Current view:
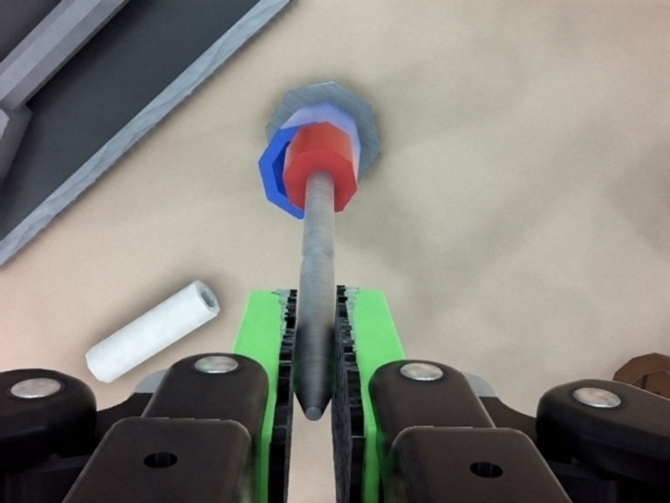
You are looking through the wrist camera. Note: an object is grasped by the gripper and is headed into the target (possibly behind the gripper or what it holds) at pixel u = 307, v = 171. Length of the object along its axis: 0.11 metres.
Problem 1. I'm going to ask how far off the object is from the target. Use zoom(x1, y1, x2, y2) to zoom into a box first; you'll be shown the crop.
zoom(160, 0, 460, 300)
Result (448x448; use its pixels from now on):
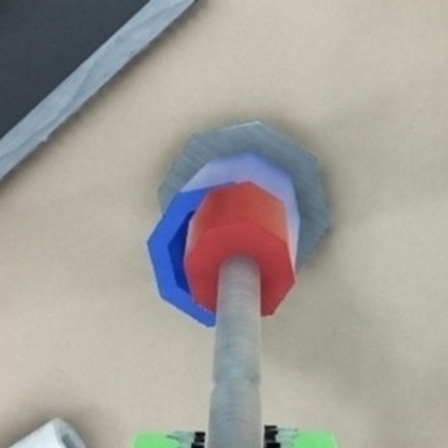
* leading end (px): (240, 229)
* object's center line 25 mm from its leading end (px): (239, 283)
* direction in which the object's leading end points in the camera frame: [-0.01, -0.47, 0.88]
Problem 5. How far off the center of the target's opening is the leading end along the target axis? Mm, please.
Unclear from nearly end-on: roughly 17 to 43 mm. A side view would help.
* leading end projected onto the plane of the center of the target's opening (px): (250, 208)
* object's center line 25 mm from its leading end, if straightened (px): (230, 252)
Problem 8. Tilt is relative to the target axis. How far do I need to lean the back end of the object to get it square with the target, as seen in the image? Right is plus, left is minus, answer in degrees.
-3°
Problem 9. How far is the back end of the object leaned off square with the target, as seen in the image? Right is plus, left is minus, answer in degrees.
3°
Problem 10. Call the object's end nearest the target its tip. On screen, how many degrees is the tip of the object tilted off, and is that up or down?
12°, up
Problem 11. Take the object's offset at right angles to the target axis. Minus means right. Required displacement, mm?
6.5 mm
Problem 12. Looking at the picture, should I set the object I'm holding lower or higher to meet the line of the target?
lower
